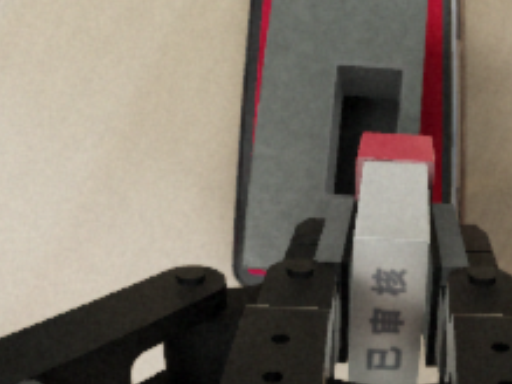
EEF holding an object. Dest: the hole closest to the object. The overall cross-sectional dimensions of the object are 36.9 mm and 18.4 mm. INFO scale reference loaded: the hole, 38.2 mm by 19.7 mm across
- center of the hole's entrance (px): (364, 130)
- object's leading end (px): (393, 199)
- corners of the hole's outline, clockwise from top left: (337, 64), (403, 69), (393, 198), (324, 193)
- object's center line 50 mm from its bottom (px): (388, 286)
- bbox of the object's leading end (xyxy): [356, 131, 432, 262]
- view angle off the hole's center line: 10.8 degrees
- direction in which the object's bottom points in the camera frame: [0.04, -0.18, 0.98]
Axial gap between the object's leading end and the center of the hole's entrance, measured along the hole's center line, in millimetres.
Hard to tell from nearly end-on: roughly 0 to 15 mm. A side view would settle it.
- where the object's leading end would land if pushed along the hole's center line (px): (392, 202)
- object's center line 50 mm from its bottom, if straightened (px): (399, 176)
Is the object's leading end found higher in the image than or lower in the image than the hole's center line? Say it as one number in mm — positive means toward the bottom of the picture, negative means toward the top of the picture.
21
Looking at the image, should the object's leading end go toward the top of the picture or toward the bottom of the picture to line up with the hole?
up
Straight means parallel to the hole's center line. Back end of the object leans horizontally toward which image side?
Left
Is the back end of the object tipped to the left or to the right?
left
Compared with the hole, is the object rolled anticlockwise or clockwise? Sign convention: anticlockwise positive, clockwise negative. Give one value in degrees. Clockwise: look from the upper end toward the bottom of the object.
1.2
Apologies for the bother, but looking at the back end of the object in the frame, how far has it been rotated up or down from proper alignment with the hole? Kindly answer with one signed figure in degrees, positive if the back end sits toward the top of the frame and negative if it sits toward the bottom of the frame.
-26.1°
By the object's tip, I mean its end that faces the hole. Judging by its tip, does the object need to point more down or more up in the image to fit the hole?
down
